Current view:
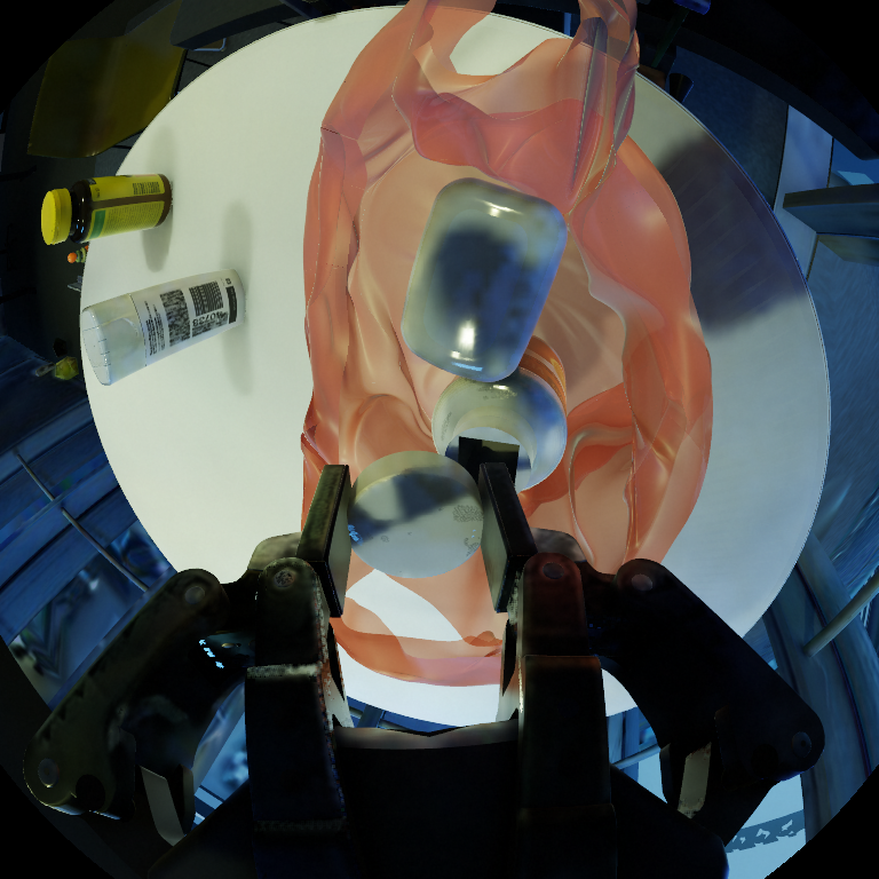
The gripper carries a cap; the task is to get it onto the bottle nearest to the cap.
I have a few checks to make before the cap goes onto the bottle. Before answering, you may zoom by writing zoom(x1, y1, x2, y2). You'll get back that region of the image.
zoom(280, 380, 540, 640)
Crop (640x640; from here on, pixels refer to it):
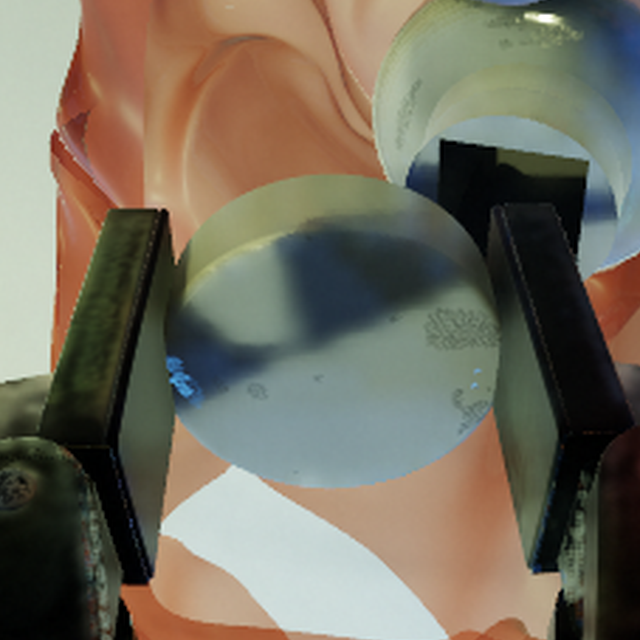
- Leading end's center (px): (330, 314)
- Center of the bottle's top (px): (508, 213)
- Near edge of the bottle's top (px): (551, 125)
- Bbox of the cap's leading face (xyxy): [169, 173, 490, 428]
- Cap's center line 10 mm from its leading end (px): (332, 369)
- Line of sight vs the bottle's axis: 35°
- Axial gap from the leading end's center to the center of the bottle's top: 28.5 mm
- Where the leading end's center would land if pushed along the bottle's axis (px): (397, 192)
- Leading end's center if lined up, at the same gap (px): (463, 343)

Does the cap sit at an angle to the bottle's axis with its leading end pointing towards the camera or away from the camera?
Away

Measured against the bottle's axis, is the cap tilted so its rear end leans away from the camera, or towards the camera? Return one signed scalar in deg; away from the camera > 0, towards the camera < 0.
-9

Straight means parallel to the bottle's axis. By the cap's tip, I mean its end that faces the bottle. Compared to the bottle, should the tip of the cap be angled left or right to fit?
Right.

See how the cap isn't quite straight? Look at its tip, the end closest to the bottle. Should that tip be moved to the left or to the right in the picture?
Right
